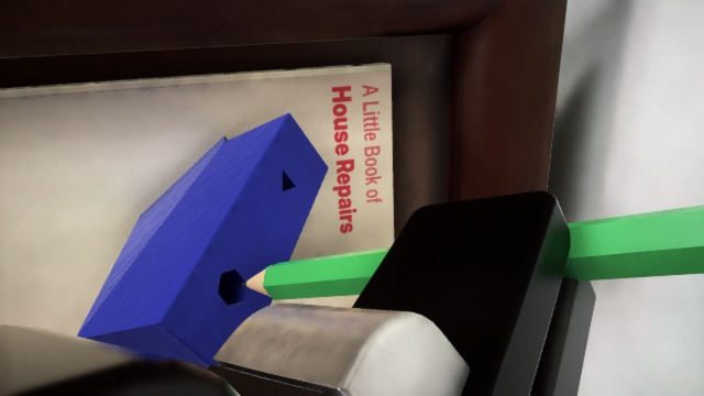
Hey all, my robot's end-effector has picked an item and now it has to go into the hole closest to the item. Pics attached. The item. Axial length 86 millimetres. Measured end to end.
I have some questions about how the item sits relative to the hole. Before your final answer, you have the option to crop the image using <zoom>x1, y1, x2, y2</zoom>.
<zoom>160, 180, 360, 380</zoom>
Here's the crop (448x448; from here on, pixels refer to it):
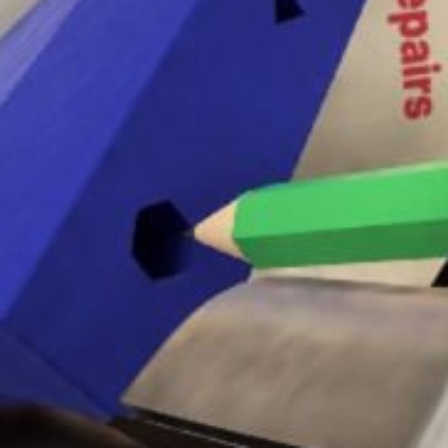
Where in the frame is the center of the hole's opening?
(163, 242)
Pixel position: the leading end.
(185, 234)
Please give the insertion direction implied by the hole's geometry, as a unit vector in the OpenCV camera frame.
[-0.84, 0.26, 0.48]
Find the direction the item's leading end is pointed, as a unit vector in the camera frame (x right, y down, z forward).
[-0.77, 0.18, 0.61]
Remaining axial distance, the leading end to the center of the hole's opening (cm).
0.49 cm
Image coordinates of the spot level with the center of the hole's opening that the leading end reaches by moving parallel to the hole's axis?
(150, 242)
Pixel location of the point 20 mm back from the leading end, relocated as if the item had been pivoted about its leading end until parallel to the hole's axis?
(348, 196)
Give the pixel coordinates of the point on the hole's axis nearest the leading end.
(198, 234)
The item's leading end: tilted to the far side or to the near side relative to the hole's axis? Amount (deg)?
far side, 8°
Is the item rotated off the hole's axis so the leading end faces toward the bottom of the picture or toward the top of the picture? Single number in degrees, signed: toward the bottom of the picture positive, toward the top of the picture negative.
-5
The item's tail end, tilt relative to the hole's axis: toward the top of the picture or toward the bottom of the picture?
down
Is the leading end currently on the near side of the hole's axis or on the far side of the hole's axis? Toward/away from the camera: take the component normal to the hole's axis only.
near side
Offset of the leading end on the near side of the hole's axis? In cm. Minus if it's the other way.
0.18
